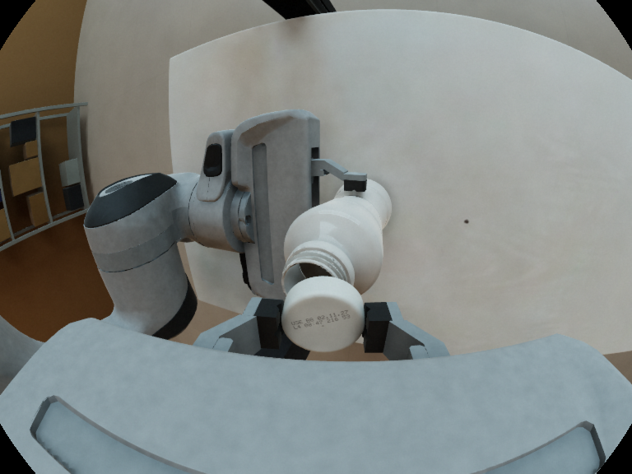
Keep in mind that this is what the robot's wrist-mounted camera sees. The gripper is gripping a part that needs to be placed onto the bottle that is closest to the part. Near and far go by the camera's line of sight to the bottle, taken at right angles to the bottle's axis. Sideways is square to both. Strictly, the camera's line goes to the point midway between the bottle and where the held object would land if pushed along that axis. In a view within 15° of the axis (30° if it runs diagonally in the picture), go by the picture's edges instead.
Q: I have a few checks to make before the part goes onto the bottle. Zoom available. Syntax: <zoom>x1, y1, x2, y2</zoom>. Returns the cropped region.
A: <zoom>240, 190, 420, 370</zoom>
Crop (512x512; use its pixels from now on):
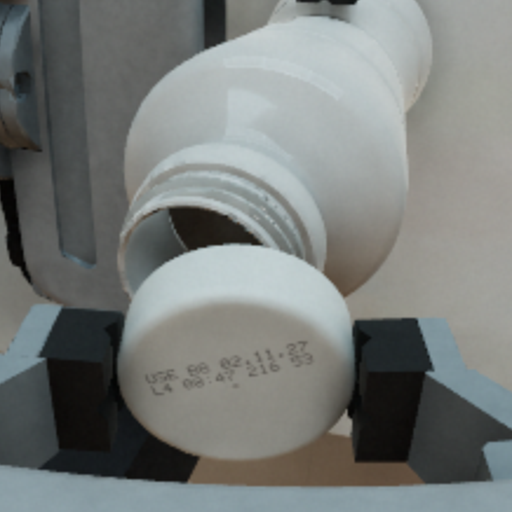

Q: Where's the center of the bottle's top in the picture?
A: (198, 281)

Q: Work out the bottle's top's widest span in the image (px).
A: 182

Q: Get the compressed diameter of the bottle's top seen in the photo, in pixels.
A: 142

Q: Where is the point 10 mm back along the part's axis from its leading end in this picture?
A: (236, 376)

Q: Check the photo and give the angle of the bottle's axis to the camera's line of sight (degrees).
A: 39

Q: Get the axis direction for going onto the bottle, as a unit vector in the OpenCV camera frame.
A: [0.32, -0.35, 0.88]

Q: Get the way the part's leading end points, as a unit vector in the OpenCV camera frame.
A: [0.06, -0.39, 0.92]

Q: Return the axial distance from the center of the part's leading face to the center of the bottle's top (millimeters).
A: 8

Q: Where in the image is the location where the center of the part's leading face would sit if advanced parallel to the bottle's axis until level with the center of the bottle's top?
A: (252, 310)

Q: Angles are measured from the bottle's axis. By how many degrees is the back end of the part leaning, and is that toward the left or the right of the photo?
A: 14°, toward the right.

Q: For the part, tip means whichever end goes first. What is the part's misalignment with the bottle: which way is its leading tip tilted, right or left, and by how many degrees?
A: Left, 14 degrees

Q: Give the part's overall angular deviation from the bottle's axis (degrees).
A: 15
